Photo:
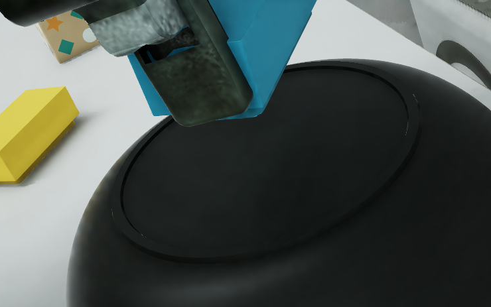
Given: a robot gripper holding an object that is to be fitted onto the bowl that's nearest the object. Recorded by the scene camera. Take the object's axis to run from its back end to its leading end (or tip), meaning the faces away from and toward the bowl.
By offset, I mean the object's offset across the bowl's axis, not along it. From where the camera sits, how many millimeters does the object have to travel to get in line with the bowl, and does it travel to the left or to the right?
5.7 mm, to the left

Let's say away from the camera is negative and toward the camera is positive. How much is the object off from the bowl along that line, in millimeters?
-9.8 mm

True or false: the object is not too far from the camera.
False

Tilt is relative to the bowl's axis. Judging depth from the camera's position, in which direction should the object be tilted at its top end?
Away from the camera's position

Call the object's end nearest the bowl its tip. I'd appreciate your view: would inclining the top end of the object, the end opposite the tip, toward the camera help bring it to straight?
No

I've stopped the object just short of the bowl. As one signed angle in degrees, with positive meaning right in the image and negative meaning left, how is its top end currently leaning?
1.8°

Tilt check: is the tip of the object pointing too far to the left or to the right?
left
